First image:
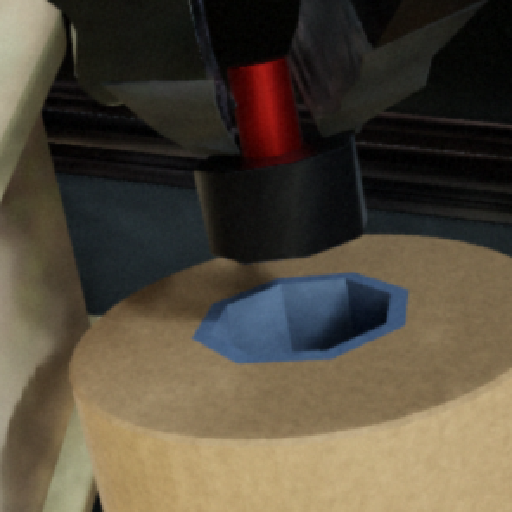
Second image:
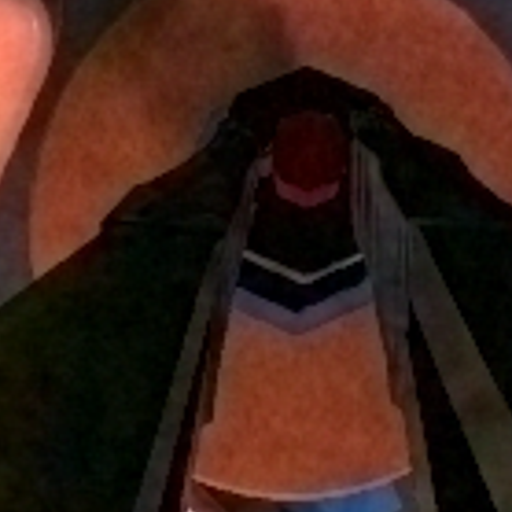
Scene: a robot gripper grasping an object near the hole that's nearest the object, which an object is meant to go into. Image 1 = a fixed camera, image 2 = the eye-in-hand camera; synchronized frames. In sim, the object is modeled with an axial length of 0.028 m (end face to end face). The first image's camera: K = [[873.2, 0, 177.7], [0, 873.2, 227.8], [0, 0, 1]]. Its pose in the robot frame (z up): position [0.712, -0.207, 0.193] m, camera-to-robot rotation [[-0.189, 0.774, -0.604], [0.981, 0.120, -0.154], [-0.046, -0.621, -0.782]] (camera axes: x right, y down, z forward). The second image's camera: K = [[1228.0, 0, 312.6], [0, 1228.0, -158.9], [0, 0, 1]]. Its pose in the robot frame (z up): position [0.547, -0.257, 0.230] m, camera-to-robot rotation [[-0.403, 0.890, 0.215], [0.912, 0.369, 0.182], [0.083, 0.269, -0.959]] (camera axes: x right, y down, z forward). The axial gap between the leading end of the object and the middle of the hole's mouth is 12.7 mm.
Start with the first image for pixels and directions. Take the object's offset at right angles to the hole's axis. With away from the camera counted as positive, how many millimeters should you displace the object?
-2 mm

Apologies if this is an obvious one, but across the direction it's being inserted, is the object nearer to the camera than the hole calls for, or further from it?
further

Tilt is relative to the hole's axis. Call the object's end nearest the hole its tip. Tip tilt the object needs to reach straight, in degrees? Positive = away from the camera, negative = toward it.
+2°

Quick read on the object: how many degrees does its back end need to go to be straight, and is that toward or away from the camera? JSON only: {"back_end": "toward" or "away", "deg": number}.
{"back_end": "toward", "deg": 2}

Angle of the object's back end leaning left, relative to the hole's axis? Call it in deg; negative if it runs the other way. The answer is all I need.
+1
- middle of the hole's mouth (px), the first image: (300, 313)
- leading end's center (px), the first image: (289, 237)
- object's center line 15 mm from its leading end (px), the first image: (272, 146)
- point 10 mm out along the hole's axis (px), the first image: (291, 256)
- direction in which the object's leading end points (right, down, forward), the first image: [0.21, 0.95, 0.23]
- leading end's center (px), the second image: (304, 182)
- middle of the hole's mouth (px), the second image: (297, 201)
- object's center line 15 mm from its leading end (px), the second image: (307, 166)
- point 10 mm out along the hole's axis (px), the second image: (299, 196)
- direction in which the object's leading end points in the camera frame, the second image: [-0.03, 0.39, 0.92]
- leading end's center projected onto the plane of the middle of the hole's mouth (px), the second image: (301, 190)
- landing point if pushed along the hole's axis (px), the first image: (301, 309)

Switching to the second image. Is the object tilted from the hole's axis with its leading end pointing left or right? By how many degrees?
1° right
